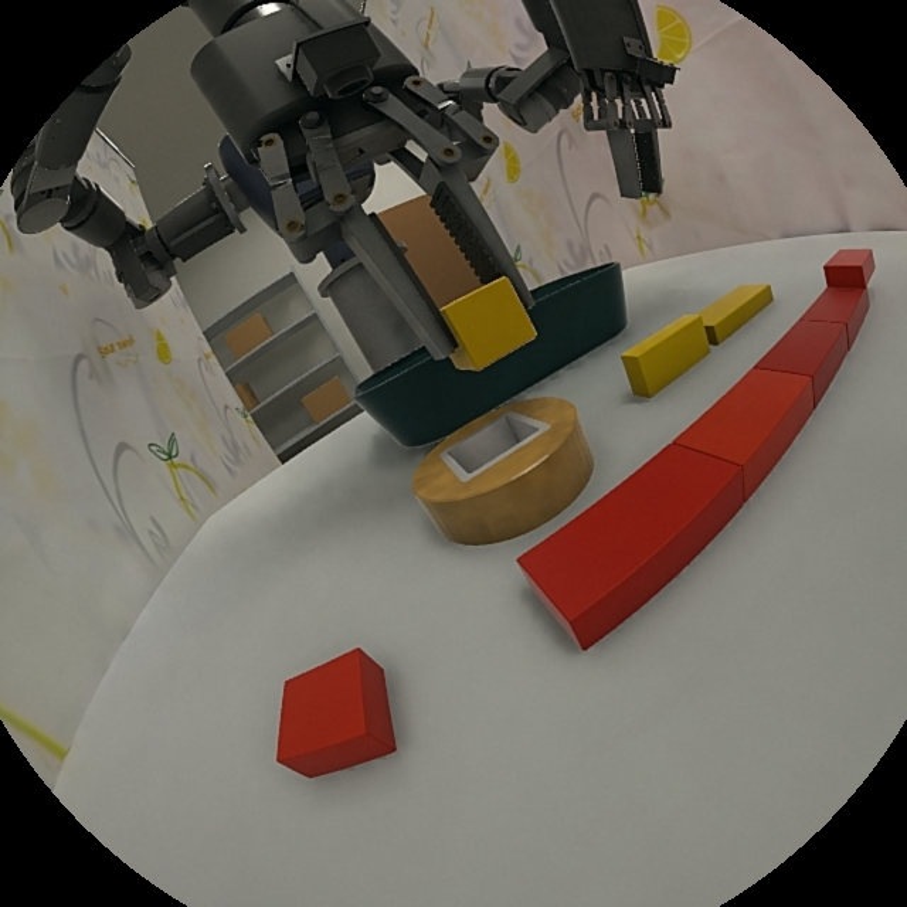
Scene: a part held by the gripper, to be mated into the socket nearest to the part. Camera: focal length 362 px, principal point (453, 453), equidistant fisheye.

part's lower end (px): (495, 353)
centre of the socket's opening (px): (490, 441)
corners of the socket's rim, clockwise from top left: (446, 452), (506, 415), (540, 429), (468, 474)
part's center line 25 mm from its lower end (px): (466, 300)
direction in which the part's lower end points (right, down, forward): [0.48, 0.81, 0.34]
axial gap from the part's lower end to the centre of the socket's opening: 28.3 mm
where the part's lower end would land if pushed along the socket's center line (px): (523, 412)
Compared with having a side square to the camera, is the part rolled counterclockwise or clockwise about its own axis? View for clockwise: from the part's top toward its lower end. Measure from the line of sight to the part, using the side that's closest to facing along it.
counterclockwise
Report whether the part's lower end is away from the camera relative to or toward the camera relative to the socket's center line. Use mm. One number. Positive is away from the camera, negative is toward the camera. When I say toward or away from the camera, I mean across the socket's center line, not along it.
13.9
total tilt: 1°
